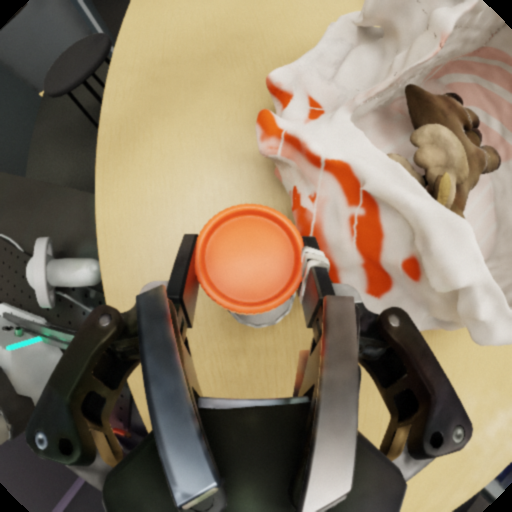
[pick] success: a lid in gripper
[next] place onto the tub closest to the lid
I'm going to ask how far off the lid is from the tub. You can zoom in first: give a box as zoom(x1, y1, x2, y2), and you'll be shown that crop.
zoom(160, 140, 370, 350)
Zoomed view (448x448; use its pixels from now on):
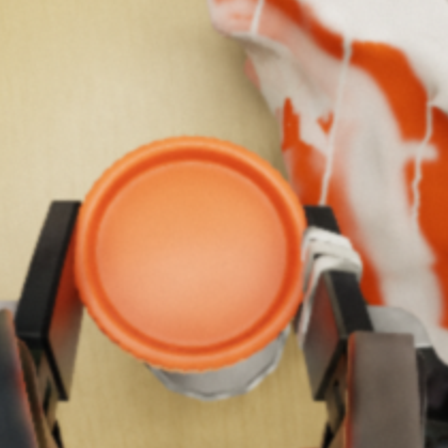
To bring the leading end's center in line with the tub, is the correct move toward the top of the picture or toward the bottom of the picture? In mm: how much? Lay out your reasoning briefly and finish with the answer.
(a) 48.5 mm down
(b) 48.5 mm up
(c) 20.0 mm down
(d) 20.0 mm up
Leading end at [191, 256], tub at [211, 325]
Gap along the axis ≈ 30.8 mm
Pushed straight on, it lands at [192, 255]
Its miss has a component of 70.1 px toward the top of the picture
Scale that way ≈ 3.51 px/mm
Offset = 70.1 / 3.51 = 20.0 mm
Final answer: c
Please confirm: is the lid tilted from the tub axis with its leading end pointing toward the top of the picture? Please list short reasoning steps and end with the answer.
Leading end at [191, 256]
10 mm back along its center line: [192, 245]
If it were straight, that would be at [190, 256]
The difference has a component of 11.8 px toward the top of the picture
At about 4.93 px/mm, that's 11.8 / 4.93 = 2.4 mm
Its back end leans asin(2.4 / 10) = 14° that way, so its leading end points toward the bottom of the picture
Final answer: no
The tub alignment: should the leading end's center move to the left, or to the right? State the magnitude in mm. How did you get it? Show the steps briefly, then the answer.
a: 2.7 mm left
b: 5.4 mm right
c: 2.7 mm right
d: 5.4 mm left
Leading end at [191, 256], tub at [211, 325]
Gap along the axis ≈ 30.8 mm
Pushed straight on, it lands at [192, 255]
Its miss has a component of 19.0 px to the left
Scale that way ≈ 3.52 px/mm
Offset = 19.0 / 3.52 = 5.4 mm
Final answer: b
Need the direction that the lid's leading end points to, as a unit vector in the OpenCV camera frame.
[-0.05, 0.25, 0.97]
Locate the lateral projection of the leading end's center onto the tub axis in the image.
[215, 345]
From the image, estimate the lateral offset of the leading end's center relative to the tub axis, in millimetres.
20.7
